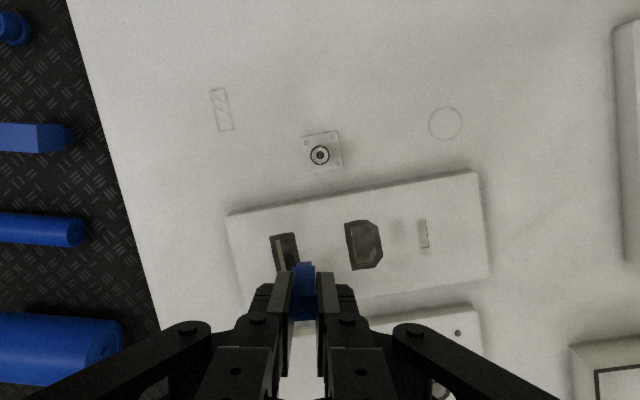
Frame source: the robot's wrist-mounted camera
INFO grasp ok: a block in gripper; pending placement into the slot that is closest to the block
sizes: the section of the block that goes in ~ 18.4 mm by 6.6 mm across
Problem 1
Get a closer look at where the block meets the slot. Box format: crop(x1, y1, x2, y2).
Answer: crop(260, 200, 380, 320)
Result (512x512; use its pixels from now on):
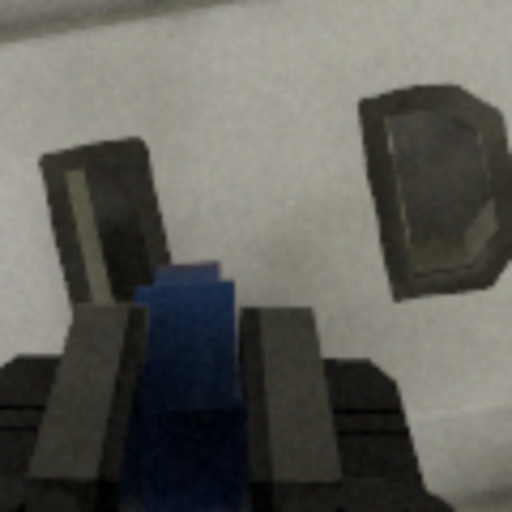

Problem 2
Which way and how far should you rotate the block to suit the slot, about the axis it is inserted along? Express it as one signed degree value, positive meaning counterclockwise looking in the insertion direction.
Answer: +6°

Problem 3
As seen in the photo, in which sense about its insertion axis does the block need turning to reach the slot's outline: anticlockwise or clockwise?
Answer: anticlockwise

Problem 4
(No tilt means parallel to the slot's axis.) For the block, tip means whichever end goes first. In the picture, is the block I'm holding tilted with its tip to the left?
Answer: Yes

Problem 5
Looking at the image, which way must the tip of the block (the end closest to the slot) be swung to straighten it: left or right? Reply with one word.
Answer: right

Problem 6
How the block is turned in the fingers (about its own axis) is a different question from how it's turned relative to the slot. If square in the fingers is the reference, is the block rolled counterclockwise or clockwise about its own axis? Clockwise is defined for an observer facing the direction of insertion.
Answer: counterclockwise

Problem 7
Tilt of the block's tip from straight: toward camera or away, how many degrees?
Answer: Away, 2°

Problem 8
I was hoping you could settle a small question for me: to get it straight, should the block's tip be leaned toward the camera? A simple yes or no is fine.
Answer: Yes

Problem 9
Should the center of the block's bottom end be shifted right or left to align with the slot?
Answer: left

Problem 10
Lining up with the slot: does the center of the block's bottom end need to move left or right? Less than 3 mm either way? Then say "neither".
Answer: left

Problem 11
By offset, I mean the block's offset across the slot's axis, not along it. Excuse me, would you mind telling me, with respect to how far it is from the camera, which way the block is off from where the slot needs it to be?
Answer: Too far from the camera
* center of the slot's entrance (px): [113, 249]
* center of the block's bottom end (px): [195, 348]
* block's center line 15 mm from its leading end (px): [193, 409]
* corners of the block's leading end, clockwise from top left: [155, 265], [220, 260], [235, 429], [171, 434]
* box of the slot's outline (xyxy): [66, 161, 159, 332]
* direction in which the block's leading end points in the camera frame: [-0.02, -0.17, 0.98]
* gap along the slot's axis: 14 mm
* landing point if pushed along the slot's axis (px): [207, 297]
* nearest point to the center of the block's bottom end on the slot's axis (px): [93, 295]
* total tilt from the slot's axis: 5°
